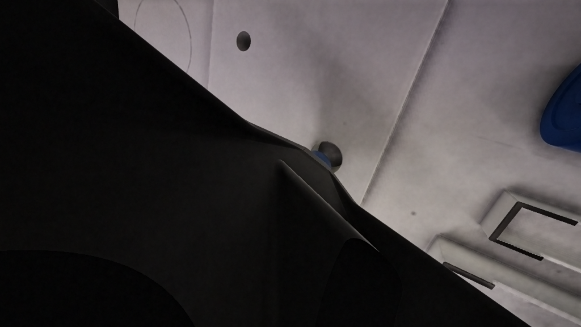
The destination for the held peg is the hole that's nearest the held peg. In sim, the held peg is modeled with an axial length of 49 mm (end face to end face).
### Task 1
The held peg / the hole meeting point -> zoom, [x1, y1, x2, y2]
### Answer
[270, 120, 370, 220]
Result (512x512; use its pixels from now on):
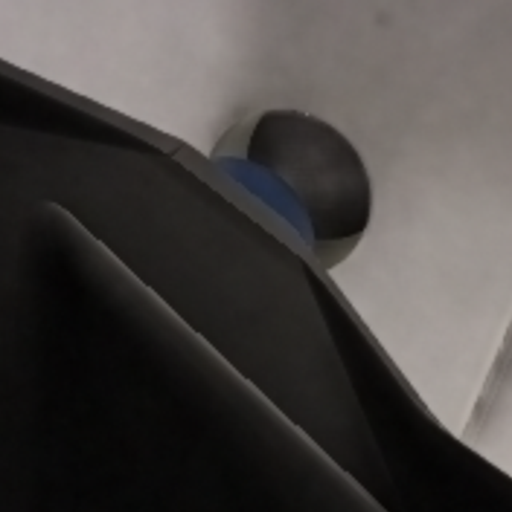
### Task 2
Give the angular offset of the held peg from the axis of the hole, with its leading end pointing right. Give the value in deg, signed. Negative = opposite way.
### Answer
-6
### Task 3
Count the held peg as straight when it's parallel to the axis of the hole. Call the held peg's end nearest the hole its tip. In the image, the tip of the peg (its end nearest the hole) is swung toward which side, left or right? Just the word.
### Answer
left
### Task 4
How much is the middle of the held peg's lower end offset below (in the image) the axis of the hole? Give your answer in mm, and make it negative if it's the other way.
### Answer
2.4
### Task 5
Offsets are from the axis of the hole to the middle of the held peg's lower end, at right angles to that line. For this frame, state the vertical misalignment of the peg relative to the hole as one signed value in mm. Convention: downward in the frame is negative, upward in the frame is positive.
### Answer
-2.4 mm
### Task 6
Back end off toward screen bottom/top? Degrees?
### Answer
Toward screen top, 5°
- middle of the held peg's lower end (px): x=227, y=242
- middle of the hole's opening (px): x=282, y=195
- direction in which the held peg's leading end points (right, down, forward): [0.35, -0.19, 0.92]
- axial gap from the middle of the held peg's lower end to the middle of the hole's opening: 9.5 mm
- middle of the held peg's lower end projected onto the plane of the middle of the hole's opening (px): x=260, y=216
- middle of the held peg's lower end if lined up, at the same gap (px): x=251, y=221
